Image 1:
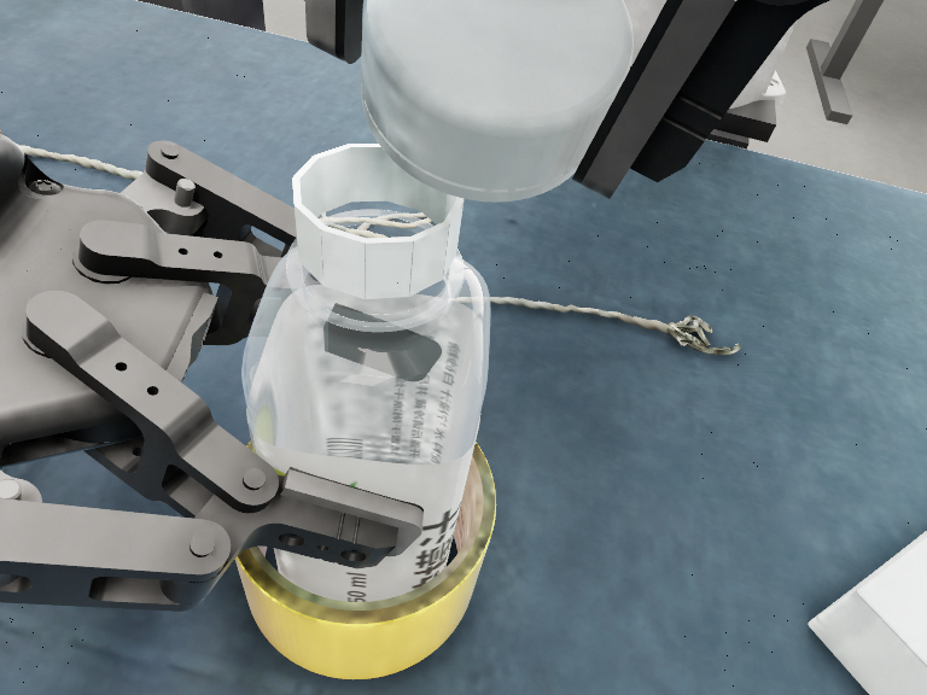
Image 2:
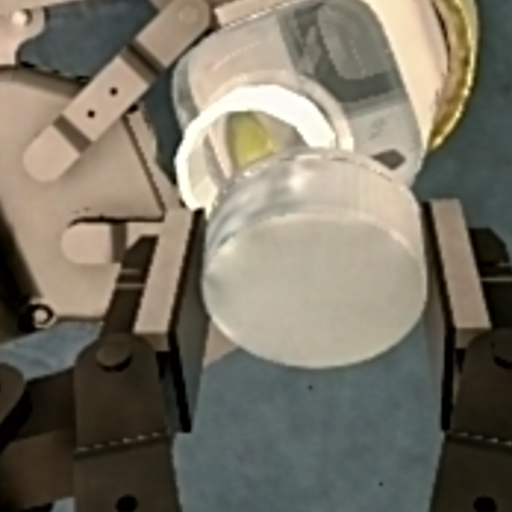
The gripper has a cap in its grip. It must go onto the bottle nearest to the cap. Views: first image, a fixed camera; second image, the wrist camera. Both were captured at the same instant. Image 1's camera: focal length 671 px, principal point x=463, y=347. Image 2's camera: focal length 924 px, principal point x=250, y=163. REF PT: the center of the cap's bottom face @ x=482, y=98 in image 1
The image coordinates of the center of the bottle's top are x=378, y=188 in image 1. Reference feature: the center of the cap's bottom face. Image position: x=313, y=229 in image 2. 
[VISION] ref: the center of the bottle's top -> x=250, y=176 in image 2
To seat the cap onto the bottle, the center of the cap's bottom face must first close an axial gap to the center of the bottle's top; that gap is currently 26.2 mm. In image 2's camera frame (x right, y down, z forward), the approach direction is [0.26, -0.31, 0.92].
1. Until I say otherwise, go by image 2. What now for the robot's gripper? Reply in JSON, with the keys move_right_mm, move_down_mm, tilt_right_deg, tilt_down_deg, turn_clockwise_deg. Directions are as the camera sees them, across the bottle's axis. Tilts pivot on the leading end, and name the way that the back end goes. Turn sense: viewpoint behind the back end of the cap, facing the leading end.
{"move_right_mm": -19.5, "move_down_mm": -0.3, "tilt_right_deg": -10, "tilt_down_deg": -19, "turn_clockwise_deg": 0}
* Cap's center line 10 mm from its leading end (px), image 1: x=493, y=54
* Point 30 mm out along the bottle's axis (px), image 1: x=383, y=41
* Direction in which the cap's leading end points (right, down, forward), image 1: [-0.14, 0.34, 0.93]
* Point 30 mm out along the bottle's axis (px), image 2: x=210, y=225
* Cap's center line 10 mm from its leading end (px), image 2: x=313, y=265
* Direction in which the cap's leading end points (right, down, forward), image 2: [0.06, -0.61, 0.79]
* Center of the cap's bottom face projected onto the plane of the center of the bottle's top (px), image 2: x=337, y=184
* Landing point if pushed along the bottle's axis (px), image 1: x=463, y=223
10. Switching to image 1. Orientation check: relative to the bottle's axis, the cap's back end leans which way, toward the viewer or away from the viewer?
Toward
